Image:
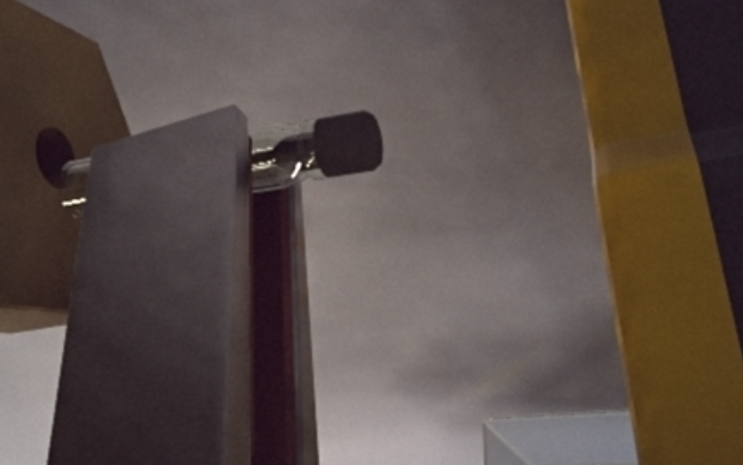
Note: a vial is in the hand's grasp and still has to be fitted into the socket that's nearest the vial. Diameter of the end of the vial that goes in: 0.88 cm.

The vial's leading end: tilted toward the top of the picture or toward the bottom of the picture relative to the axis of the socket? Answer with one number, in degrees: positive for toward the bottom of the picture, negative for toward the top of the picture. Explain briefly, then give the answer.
Leading end at [73, 190]
30 mm back along its center line: [251, 160]
If it were straight, that would be at [251, 148]
The difference has a component of 11.2 px toward the bottom of the picture
At about 7.35 px/mm, that's 11.2 / 7.35 = 1.5 mm
Its rear end leans asin(1.5 / 30) = 3° that way, so its leading end points toward the top of the picture
Final answer: -3
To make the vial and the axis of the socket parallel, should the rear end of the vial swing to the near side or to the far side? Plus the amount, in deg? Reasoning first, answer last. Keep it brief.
If it were straight, the vial would be seen about 55° from end-on
It's seen about 53° from end-on
Its rear end leans 55 - 53 = 2° to the near side, so its leading end points to the far side
Final answer: Far side, 2°
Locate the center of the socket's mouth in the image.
[56, 157]
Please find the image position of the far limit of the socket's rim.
[74, 153]
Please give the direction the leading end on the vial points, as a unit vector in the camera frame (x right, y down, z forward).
[-0.88, 0.13, 0.46]
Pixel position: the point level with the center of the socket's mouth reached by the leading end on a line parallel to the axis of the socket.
[62, 193]
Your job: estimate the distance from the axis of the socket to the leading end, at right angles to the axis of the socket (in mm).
5.5 mm
